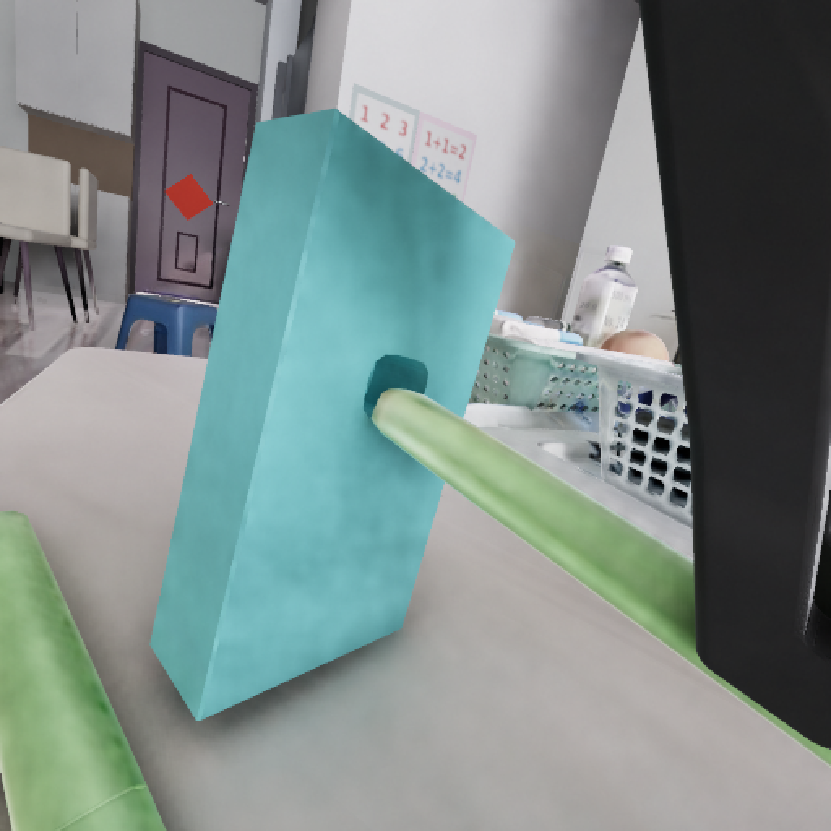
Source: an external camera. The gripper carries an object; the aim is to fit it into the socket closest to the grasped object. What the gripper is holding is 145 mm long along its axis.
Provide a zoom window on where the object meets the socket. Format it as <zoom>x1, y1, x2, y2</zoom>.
<zoom>270, 140, 670, 540</zoom>
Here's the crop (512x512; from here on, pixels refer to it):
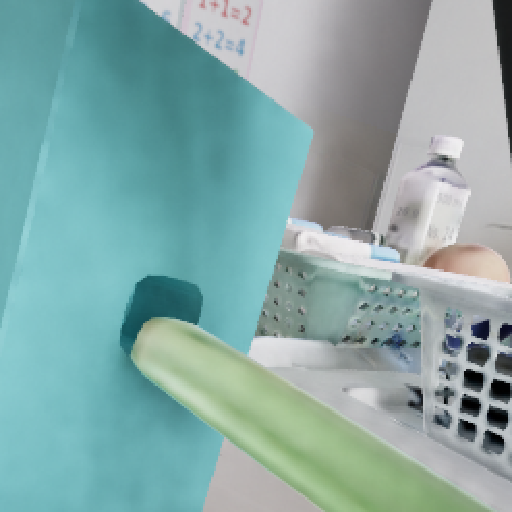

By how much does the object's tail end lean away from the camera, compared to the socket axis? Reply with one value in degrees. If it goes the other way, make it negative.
7

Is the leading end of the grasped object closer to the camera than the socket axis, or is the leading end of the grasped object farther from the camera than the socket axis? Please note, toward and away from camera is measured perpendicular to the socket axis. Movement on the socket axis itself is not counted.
Closer

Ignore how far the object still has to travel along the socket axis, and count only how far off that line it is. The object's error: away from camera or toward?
Toward the camera.

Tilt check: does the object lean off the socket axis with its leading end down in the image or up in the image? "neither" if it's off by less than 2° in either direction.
Up

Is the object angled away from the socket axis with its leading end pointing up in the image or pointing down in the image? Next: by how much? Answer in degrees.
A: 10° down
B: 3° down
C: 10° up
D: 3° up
C

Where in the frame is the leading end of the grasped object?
(154, 338)

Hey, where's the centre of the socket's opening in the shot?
(163, 319)

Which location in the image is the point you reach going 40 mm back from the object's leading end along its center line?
(364, 480)

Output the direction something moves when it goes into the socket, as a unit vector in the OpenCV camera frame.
[-0.73, -0.30, 0.62]

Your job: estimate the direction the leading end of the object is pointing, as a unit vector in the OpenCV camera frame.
[-0.72, -0.48, 0.50]

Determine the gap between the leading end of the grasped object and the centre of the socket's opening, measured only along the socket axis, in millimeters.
3 mm

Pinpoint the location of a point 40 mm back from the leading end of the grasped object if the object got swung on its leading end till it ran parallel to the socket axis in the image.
(378, 430)

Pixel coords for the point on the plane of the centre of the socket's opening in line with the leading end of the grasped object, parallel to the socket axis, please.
(141, 332)

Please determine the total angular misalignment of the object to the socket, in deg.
12°

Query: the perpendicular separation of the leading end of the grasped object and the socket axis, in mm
6 mm
